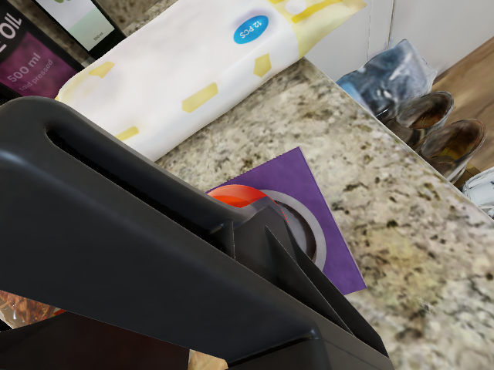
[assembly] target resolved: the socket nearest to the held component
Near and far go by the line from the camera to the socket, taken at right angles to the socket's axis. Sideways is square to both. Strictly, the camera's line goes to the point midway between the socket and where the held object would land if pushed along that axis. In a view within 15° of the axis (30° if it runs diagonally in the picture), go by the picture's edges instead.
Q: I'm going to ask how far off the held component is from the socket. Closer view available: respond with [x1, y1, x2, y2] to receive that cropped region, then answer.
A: [140, 70, 420, 350]
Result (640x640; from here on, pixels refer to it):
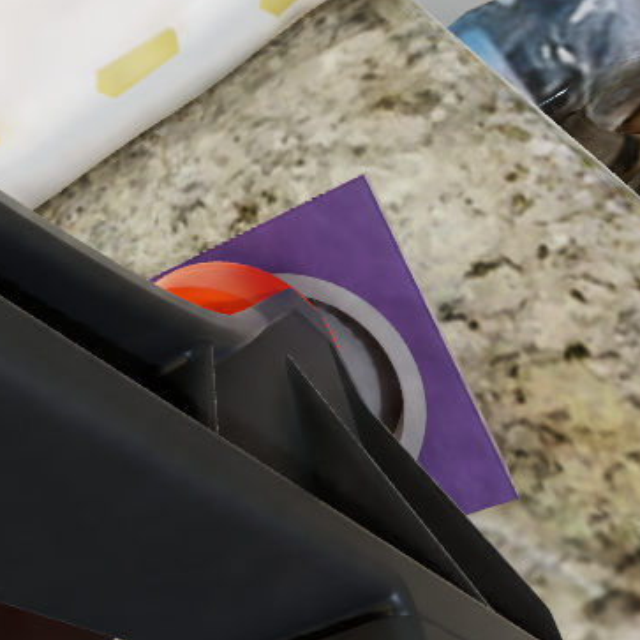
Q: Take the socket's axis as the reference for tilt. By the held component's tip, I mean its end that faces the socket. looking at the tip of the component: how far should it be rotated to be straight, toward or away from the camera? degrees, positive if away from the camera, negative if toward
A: +4°
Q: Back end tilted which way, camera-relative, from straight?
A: Away from the camera.
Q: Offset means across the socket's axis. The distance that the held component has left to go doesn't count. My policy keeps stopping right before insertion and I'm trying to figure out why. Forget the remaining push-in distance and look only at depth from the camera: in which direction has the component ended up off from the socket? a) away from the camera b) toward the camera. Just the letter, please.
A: b
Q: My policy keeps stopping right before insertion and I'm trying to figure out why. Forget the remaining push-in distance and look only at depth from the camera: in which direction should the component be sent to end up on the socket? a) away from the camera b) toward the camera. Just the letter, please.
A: a
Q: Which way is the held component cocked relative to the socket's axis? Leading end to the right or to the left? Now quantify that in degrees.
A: right, 1 degree
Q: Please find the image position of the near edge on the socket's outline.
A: [340, 309]
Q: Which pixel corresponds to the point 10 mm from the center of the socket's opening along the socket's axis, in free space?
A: [277, 424]
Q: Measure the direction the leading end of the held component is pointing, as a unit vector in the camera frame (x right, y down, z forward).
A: [0.26, -0.23, 0.94]
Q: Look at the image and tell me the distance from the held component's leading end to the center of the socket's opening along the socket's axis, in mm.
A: 4.9 mm
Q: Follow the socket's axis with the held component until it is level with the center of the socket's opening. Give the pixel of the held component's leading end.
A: [232, 368]
